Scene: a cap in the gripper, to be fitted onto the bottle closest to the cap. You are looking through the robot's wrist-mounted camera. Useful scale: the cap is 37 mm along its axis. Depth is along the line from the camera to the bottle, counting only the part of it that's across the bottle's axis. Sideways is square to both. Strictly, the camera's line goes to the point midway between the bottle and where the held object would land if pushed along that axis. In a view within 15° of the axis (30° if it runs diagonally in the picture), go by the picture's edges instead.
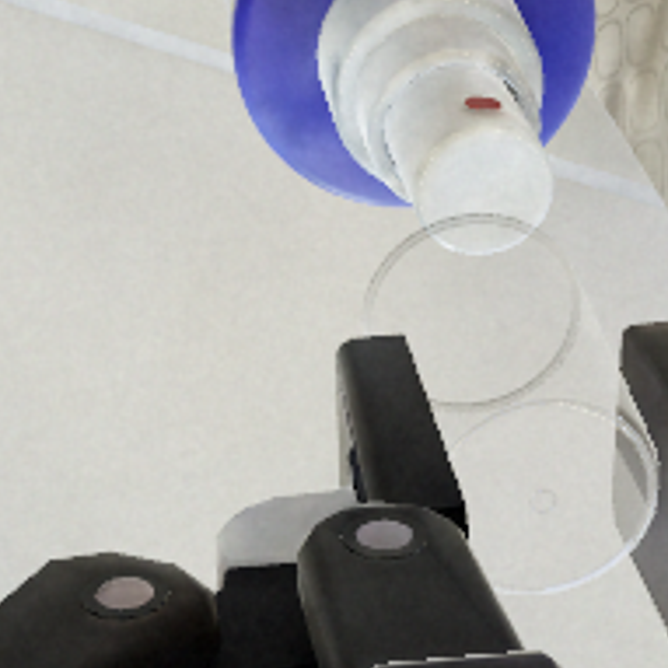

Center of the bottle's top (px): [485, 193]
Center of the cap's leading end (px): [471, 314]
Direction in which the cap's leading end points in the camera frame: [-0.04, -0.47, 0.88]
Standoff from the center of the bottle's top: 19.2 mm
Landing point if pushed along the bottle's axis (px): [442, 238]
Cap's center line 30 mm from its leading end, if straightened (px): [527, 464]
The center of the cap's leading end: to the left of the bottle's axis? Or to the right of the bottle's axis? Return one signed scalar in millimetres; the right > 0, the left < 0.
-6.3
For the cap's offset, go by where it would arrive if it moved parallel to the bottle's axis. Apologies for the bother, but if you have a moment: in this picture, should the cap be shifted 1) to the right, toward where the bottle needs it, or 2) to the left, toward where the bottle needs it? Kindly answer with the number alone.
1
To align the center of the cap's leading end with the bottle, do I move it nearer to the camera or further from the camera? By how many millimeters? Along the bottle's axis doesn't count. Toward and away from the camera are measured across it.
Nearer, 3.2 mm
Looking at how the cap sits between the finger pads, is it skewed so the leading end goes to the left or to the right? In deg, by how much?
Left, 1 deg
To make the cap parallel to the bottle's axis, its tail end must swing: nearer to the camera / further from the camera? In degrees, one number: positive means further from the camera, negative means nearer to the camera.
1
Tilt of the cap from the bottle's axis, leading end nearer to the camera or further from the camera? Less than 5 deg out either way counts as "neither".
neither
